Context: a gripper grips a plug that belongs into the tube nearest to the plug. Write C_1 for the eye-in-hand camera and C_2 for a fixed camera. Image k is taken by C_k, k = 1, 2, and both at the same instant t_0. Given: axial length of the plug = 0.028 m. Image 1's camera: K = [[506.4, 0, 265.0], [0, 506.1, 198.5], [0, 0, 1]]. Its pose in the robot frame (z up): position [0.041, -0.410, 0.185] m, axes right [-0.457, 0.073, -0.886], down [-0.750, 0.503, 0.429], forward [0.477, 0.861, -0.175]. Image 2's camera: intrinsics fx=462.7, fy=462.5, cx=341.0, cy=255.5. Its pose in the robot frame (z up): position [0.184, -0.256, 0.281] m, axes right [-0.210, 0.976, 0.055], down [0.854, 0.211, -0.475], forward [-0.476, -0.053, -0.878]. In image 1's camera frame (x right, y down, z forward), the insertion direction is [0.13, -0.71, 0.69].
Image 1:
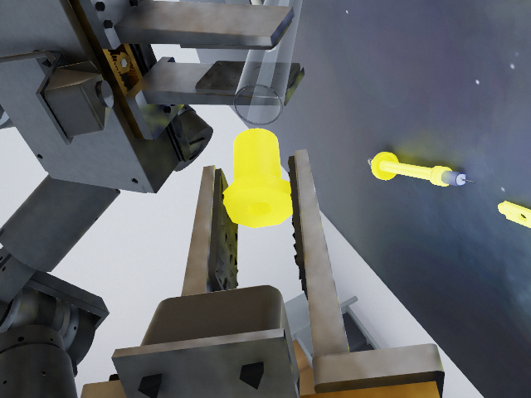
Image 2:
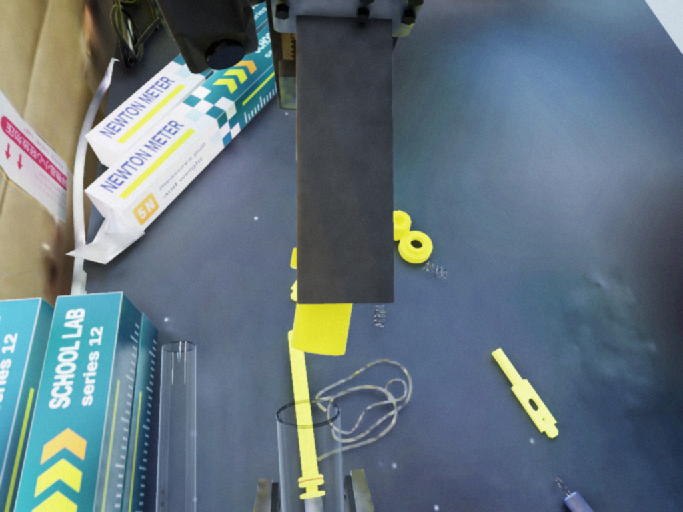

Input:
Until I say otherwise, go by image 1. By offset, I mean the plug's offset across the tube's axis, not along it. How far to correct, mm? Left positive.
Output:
2 mm

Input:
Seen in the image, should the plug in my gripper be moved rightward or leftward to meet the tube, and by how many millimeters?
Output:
Leftward, 2 mm

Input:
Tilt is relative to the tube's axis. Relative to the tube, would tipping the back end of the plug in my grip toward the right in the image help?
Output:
No

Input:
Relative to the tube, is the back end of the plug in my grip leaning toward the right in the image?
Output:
Yes

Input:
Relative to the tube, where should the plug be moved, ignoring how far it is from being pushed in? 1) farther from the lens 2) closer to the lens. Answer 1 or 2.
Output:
2

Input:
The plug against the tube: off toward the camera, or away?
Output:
away

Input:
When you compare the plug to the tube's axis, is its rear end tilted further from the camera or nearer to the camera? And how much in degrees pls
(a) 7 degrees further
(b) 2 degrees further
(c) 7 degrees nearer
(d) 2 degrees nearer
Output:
a

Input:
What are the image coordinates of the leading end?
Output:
[255, 142]

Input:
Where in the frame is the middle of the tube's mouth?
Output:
[258, 105]

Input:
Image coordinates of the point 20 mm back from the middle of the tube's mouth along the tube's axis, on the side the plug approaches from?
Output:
[249, 139]

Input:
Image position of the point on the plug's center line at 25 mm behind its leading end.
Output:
[259, 200]

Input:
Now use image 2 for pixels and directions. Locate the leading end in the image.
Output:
[317, 350]

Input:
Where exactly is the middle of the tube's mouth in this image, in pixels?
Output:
[308, 411]

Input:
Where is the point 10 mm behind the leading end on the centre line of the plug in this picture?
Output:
[322, 316]

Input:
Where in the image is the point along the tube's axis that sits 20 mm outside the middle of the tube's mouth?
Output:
[305, 345]

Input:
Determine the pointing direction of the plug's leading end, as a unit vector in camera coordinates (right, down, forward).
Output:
[-0.15, 0.99, -0.09]

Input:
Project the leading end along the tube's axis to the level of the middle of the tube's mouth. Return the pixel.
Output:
[320, 409]

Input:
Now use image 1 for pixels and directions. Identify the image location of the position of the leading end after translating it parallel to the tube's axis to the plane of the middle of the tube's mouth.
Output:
[262, 113]
